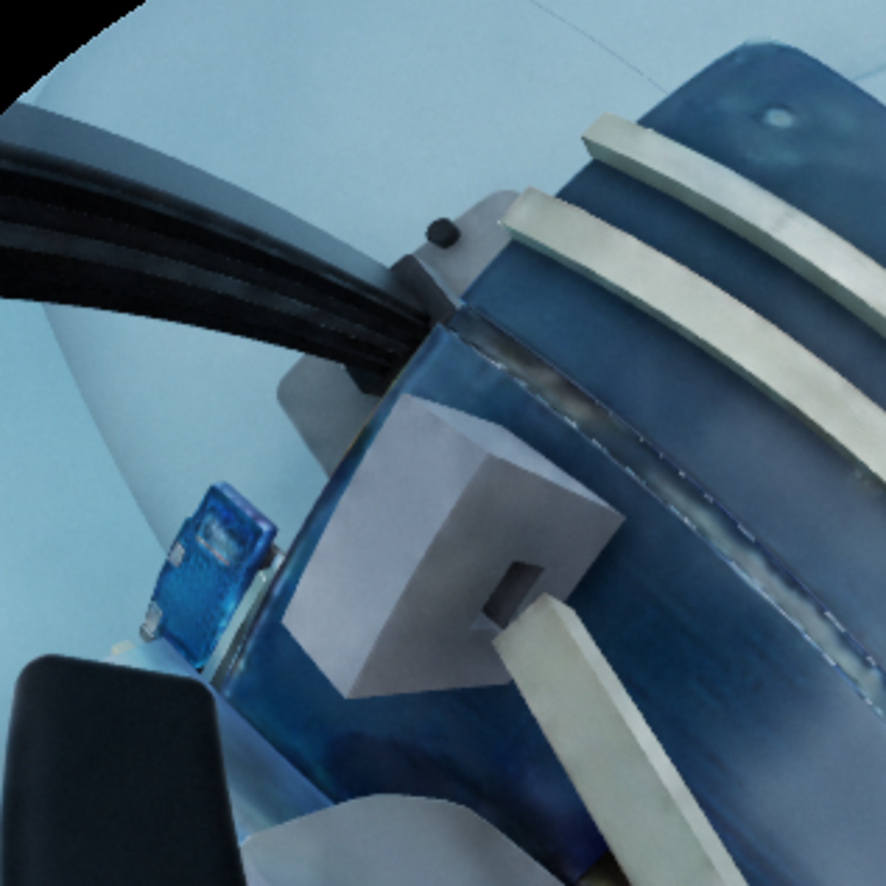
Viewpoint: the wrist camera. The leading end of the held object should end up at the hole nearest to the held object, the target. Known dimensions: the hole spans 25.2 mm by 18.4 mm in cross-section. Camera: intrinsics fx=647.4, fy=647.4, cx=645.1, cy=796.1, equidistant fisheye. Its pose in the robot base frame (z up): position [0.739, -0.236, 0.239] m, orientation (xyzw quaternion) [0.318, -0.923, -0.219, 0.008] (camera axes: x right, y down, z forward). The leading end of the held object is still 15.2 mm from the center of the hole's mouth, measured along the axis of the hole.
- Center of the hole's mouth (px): [507, 597]
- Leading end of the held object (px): [532, 624]
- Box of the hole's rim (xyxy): [469, 560, 545, 630]
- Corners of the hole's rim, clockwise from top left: [513, 560], [545, 567], [502, 630], [469, 629]
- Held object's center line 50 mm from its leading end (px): [612, 757]
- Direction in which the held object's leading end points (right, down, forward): [-0.49, -0.80, 0.35]
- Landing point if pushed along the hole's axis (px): [499, 594]
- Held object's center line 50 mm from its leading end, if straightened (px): [656, 737]
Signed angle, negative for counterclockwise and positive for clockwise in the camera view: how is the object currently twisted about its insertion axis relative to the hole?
7°
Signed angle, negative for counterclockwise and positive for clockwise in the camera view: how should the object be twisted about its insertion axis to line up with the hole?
-7°
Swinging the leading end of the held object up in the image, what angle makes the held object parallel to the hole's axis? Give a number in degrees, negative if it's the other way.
-13
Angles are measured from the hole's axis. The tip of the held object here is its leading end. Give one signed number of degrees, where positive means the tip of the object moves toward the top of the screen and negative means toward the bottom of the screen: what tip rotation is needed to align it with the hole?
-13
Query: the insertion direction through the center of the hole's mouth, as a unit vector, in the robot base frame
[0.95, 0.00, -0.32]
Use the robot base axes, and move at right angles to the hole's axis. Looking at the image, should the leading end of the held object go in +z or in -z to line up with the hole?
-z
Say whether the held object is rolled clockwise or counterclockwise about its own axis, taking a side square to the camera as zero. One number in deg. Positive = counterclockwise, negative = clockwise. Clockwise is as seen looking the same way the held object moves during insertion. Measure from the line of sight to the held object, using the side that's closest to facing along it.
21
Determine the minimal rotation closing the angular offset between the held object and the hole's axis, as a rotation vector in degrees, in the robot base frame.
[2, -18, 7]
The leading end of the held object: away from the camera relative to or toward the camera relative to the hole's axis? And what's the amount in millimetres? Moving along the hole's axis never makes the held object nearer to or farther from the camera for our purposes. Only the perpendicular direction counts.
Toward, 5 mm
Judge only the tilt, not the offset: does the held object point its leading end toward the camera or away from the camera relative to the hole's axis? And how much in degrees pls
Away, 14°
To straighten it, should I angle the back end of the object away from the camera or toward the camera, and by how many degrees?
Away from the camera, 14 degrees
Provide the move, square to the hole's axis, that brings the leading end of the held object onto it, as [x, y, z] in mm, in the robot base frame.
[-1.7, 0.7, -5.0]
